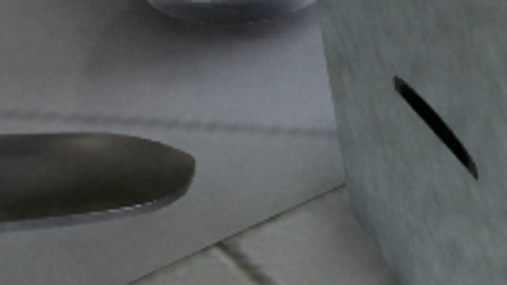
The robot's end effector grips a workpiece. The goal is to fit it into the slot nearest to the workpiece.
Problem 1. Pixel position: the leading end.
(192, 162)
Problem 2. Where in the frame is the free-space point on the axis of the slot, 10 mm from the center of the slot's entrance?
(356, 141)
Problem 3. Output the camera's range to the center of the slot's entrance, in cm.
15.7 cm
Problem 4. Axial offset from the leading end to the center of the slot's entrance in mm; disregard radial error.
28.5 mm
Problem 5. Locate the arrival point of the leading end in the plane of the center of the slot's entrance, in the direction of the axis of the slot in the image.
(417, 101)
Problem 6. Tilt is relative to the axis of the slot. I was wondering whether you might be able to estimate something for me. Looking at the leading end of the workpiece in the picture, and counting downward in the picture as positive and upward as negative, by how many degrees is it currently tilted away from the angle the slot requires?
+10°
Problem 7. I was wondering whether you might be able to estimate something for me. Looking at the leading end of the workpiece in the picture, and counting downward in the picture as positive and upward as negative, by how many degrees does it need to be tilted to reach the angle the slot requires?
-10°
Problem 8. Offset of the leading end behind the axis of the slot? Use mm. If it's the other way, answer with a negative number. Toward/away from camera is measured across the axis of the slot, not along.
3.9
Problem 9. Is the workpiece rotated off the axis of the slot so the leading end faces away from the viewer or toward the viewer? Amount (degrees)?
Away, 11°
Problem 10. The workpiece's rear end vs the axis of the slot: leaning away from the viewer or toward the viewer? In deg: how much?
Toward, 11°
